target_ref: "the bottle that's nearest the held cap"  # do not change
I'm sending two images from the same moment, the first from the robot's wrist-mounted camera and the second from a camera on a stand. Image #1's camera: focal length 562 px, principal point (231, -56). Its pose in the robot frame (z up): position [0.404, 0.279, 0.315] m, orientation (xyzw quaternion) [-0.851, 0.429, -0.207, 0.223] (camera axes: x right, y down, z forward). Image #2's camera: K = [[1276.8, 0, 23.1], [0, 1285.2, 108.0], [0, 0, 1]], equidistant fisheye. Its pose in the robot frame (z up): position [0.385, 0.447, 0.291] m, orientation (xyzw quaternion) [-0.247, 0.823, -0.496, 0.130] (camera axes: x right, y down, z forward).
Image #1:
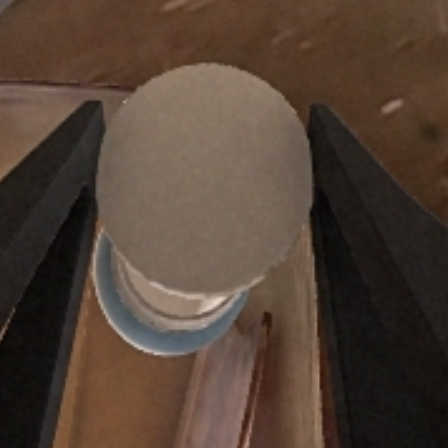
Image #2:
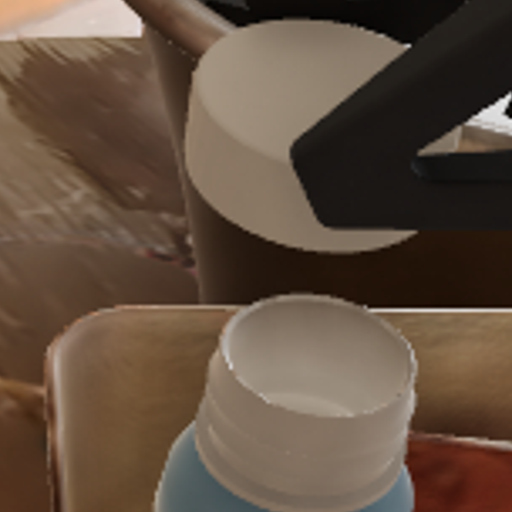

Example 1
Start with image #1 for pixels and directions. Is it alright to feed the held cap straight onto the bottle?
Not yet. Swing the held cap's upper end 7° right, pivoting on its bottom. Move the held cap 6.6 mm toward the bottom of the picture. Then push it straight on.
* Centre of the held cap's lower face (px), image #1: (205, 182)
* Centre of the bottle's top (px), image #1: (187, 241)
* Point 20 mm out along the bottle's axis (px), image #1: (196, 230)
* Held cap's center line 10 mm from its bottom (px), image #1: (205, 170)
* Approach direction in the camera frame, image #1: [-0.16, 0.56, 0.82]
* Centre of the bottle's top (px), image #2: (319, 352)
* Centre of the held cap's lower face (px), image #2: (314, 163)
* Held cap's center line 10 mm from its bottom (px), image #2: (325, 110)
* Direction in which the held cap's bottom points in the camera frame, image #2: [-0.02, 0.81, 0.58]
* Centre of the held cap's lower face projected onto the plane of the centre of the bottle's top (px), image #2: (281, 353)
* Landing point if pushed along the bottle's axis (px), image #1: (188, 212)
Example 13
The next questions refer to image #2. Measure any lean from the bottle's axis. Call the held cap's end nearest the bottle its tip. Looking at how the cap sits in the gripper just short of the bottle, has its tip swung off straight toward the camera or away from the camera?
Its tip has swung 7° away from the camera.
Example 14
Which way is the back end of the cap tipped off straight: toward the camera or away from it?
The back end is tipped toward the camera.
